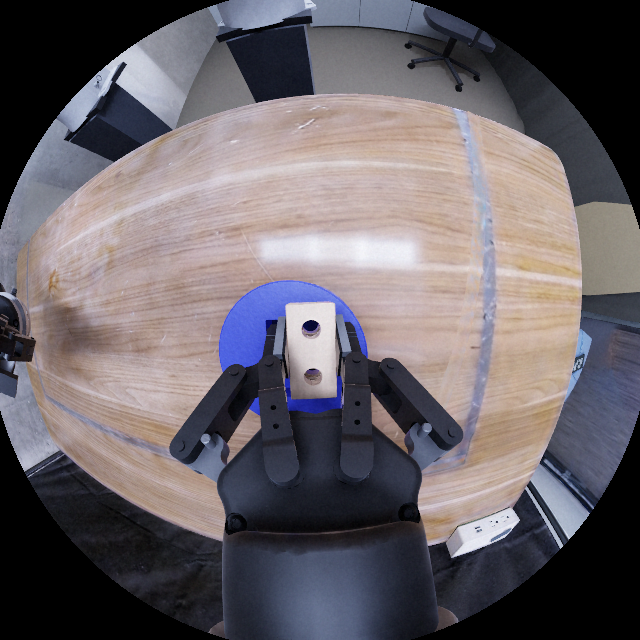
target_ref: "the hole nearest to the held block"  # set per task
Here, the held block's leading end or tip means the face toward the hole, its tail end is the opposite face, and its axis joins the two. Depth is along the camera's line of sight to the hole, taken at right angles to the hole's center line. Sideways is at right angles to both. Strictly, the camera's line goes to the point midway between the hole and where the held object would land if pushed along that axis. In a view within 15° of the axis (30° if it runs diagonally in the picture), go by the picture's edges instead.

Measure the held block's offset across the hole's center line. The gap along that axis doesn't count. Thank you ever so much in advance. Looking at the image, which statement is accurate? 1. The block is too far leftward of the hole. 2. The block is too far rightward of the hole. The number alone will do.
2

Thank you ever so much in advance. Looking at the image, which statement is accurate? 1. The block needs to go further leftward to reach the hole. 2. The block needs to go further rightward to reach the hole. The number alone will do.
1

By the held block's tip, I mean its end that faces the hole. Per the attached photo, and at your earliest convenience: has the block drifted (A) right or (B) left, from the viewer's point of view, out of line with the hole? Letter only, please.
A

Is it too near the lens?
Yes

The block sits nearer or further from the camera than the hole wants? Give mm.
Nearer, 21 mm.

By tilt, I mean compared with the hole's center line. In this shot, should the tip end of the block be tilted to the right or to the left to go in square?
It should be tilted to the right.

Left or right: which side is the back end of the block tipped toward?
Right

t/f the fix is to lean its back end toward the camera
false
